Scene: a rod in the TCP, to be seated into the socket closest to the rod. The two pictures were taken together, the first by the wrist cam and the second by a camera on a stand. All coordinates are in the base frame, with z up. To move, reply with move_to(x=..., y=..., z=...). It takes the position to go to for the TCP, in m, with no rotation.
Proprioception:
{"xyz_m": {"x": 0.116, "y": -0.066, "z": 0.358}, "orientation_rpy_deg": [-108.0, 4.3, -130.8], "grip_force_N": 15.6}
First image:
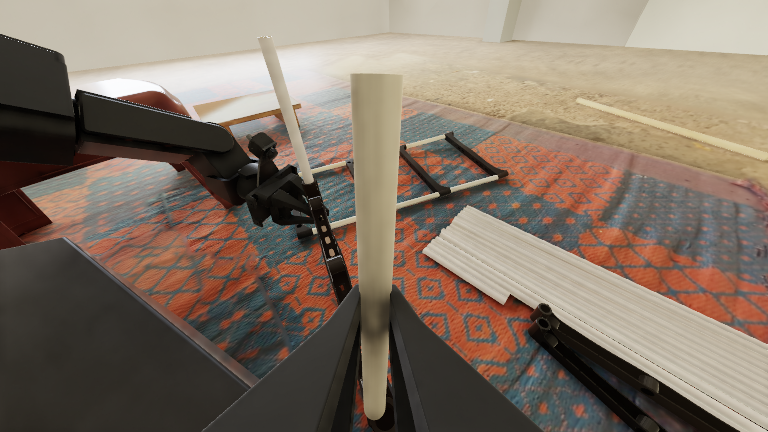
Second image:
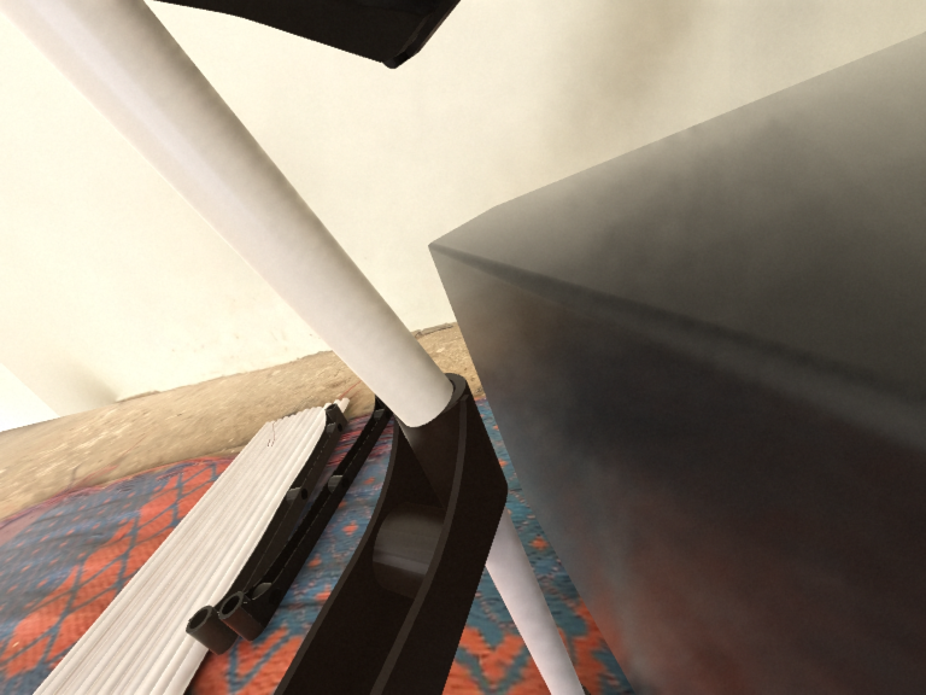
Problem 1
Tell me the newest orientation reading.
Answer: [-108.0, 4.3, -130.8]
